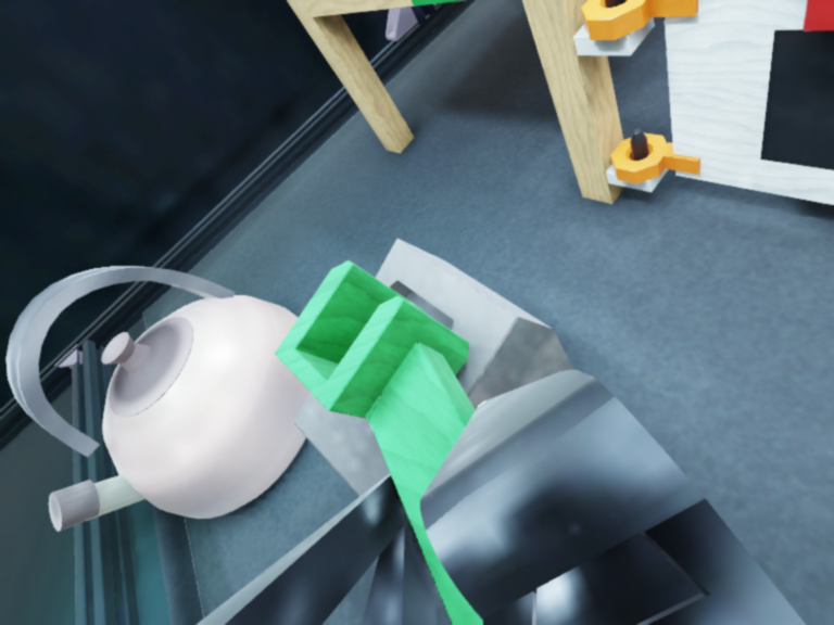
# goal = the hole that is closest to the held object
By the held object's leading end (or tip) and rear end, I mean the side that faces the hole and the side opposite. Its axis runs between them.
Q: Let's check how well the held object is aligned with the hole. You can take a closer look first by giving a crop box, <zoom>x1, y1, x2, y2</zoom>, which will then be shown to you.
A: <zoom>250, 200, 620, 570</zoom>
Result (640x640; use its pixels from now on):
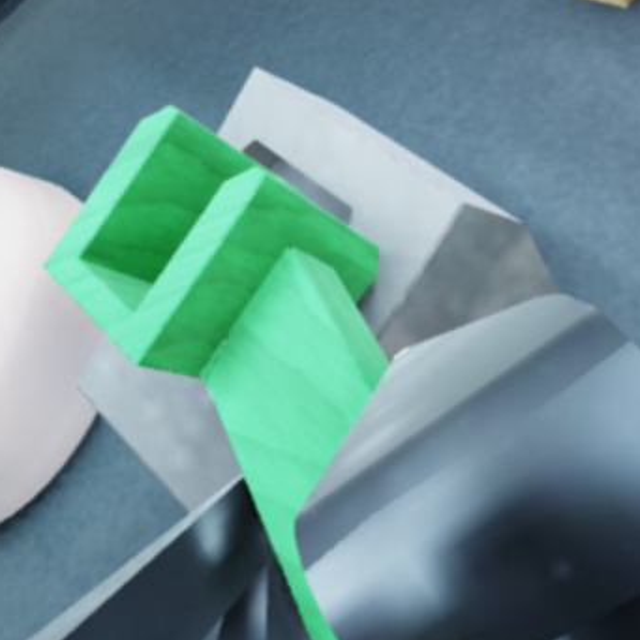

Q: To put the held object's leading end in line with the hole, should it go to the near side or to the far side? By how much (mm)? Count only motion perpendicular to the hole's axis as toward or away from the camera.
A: 12 mm to the far side

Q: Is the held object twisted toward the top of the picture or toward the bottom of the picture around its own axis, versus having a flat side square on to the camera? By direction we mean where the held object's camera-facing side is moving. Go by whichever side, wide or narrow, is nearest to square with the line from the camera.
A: down

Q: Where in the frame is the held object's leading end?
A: [292, 288]

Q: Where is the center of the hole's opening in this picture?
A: [255, 251]

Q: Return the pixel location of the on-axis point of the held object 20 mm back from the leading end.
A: [229, 260]

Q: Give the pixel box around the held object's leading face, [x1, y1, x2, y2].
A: [204, 187, 390, 398]

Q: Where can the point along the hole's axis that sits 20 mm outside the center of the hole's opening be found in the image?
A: [187, 242]

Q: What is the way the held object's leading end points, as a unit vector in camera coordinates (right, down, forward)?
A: [0.48, 0.31, 0.82]

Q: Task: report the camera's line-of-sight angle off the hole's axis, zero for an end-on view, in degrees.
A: 34

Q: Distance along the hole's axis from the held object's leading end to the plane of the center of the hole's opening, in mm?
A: 5 mm

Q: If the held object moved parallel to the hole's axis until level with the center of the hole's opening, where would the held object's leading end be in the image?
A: [306, 289]

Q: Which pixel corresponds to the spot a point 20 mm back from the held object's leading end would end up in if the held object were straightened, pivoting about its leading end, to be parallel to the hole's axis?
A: [223, 284]
